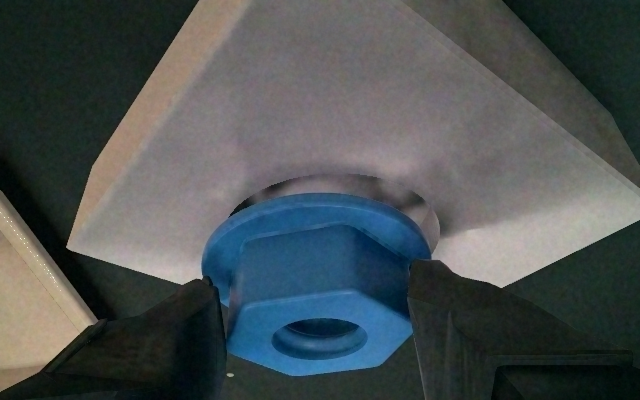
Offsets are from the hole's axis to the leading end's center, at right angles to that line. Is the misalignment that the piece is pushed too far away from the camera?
No
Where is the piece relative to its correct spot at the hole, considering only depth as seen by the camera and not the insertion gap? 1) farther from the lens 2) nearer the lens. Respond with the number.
2
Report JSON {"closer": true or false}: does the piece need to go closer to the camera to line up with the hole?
{"closer": false}
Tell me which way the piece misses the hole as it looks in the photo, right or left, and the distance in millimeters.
Left, 2.3 millimeters
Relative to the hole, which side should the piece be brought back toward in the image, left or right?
Right
